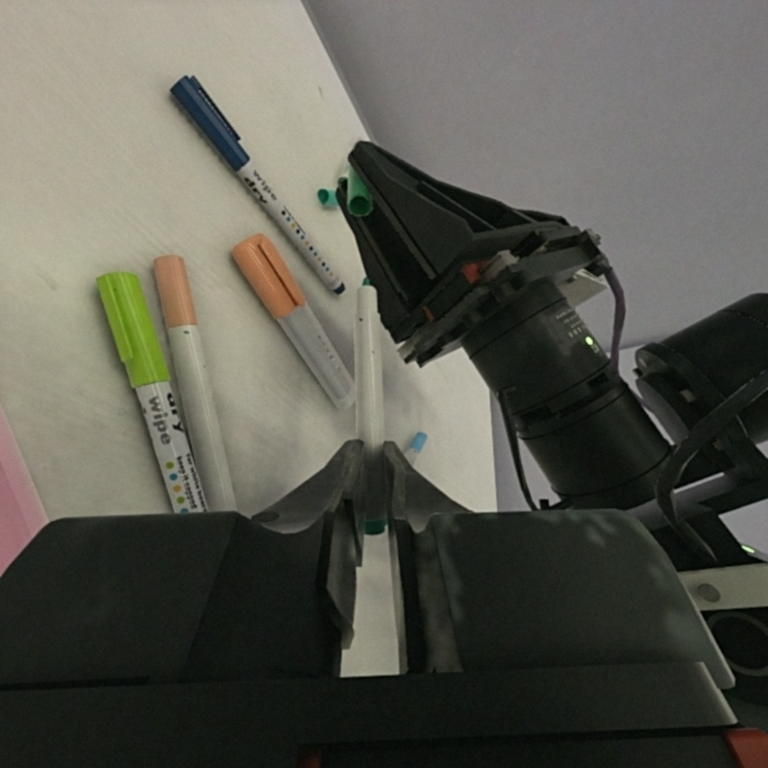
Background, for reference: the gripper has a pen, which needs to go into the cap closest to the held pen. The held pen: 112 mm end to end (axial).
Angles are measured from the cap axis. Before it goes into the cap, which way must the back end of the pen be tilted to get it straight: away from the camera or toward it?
The back end must be tilted 15.8° toward the camera.
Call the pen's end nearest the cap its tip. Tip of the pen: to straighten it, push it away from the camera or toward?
Away
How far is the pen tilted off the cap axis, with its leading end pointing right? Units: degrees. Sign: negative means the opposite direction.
-1.1
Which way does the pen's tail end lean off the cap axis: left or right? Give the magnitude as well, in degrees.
right, 1.1°
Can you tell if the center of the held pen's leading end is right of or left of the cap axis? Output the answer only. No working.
right
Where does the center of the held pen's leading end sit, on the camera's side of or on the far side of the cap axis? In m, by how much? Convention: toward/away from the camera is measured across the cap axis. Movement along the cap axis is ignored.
far side, 0.0109 m
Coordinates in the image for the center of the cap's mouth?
(359, 206)
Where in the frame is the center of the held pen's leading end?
(365, 277)
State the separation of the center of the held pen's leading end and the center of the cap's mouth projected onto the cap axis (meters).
0.0350 m
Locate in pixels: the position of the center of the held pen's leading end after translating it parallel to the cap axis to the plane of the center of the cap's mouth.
(365, 225)
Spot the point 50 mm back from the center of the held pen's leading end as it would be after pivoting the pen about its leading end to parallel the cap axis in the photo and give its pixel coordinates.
(366, 372)
